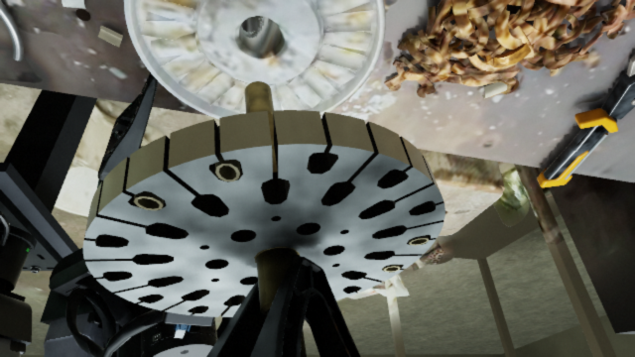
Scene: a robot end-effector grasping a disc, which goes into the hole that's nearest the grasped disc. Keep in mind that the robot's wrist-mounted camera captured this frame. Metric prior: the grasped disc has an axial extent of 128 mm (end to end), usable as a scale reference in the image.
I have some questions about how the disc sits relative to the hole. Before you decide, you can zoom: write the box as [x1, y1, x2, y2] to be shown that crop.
[170, 0, 390, 220]
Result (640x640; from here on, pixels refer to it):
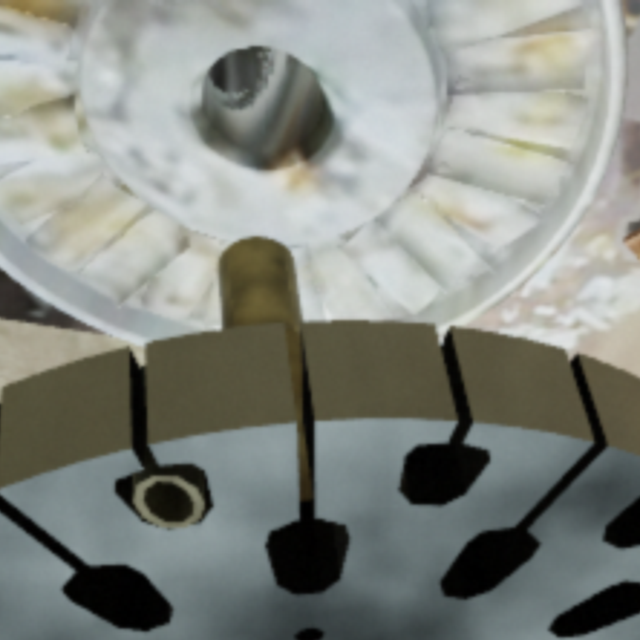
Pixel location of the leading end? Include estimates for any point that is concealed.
(256, 265)
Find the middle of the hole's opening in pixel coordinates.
(261, 110)
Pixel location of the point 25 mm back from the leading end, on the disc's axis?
(268, 373)
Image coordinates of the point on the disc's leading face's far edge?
(254, 294)
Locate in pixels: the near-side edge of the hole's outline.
(265, 48)
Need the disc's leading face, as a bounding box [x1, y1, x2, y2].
[217, 235, 295, 294]
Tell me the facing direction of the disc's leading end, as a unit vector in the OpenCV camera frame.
[-0.16, -0.80, 0.58]
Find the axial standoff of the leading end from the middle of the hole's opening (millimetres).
33.4
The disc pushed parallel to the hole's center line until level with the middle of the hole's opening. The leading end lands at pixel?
(264, 143)
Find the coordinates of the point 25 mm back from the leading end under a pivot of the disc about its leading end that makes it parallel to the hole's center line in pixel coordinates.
(249, 373)
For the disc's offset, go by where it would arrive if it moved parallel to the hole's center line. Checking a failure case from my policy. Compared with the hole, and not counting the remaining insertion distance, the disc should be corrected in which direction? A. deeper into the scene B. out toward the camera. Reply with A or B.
B
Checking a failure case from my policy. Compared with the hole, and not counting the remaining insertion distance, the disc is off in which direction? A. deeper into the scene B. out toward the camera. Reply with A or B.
A
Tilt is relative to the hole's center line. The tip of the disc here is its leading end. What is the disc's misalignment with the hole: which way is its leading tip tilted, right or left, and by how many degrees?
Left, 7 degrees
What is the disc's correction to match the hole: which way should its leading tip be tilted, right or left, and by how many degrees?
Right, 7 degrees
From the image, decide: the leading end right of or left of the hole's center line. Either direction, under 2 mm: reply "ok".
ok
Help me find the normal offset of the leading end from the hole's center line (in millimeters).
7.1
